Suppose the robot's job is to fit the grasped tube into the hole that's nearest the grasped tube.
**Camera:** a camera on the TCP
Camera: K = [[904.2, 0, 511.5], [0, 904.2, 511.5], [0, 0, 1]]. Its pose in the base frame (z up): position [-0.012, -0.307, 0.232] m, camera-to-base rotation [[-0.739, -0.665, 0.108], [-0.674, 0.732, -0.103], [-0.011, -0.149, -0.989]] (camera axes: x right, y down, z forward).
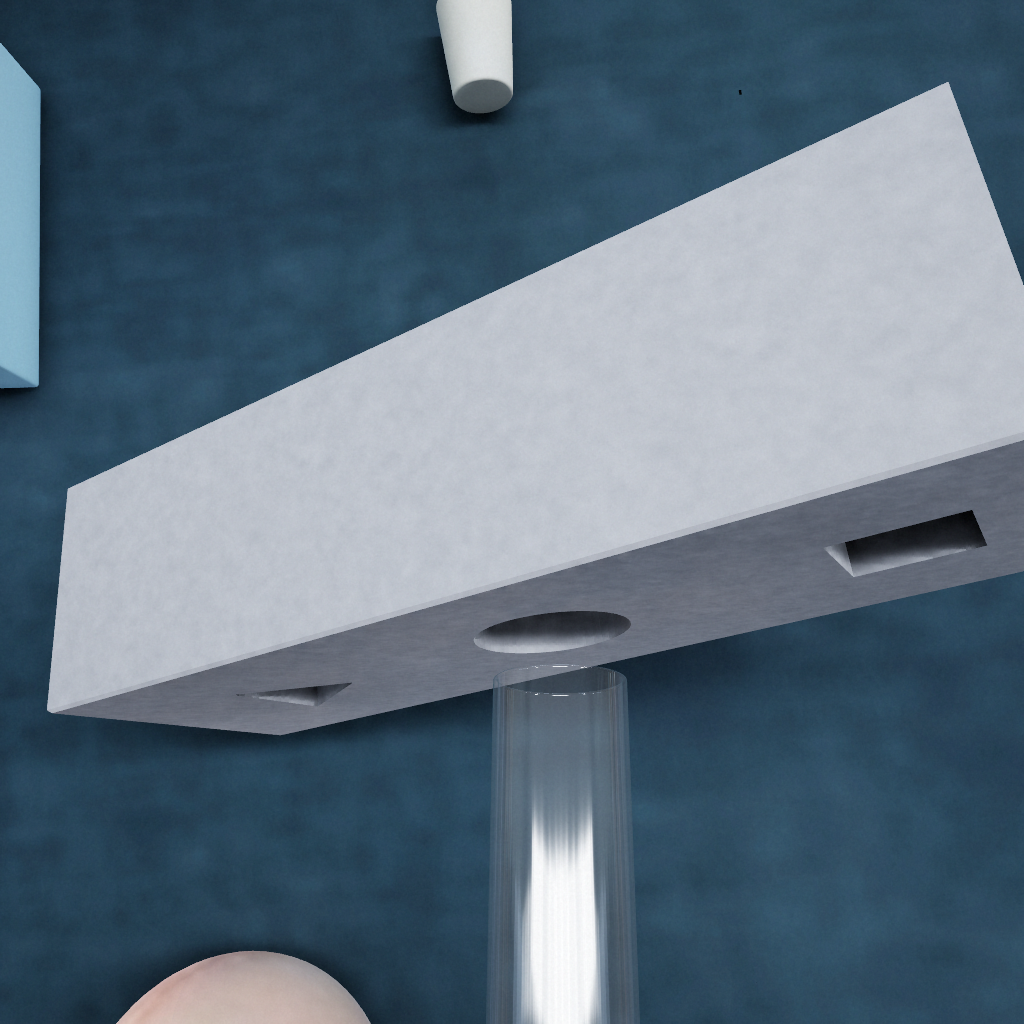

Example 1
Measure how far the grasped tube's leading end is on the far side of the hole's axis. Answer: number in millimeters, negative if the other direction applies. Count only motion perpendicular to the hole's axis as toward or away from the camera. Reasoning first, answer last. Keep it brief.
Leading end at (559, 679), hole at (552, 633)
Gap along the axis ≈ 7.0 mm
Pushed straight in, it lands at (554, 634)
Its miss has a component of 0.6 px further from the camera
Scale that way ≈ 1.6 px/mm
Offset = 0.6 / 1.6 = 0.4 mm
Final answer: 0.4
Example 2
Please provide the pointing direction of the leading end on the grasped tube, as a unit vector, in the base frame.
[0.64, -0.72, -0.26]
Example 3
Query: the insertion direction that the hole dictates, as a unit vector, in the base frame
[0.73, -0.65, -0.23]
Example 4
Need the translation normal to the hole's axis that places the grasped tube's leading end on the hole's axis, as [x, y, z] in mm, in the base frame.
[0.3, 0.2, 0.4]
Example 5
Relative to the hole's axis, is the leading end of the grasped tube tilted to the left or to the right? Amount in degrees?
Right, 6 deg
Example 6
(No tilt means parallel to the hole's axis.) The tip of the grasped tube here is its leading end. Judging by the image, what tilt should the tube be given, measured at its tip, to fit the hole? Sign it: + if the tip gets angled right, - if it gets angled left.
-6°
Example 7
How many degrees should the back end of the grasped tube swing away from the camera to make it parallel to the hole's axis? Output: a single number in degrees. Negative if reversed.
2
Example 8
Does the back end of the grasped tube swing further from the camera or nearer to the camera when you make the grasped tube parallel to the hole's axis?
Further
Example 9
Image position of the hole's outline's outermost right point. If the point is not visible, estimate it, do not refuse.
(630, 624)
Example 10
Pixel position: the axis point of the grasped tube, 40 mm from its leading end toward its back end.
(562, 980)
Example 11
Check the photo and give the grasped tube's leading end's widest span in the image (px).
133 px
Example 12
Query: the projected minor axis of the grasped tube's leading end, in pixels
30 px
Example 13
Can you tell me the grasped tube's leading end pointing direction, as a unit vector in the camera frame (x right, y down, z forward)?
[0.01, -0.92, 0.40]
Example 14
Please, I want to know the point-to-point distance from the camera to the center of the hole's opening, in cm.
13.9 cm
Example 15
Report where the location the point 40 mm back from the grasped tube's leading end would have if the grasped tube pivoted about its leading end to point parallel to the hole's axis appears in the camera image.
(594, 978)
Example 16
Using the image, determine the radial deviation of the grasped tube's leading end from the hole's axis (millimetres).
0.5 mm
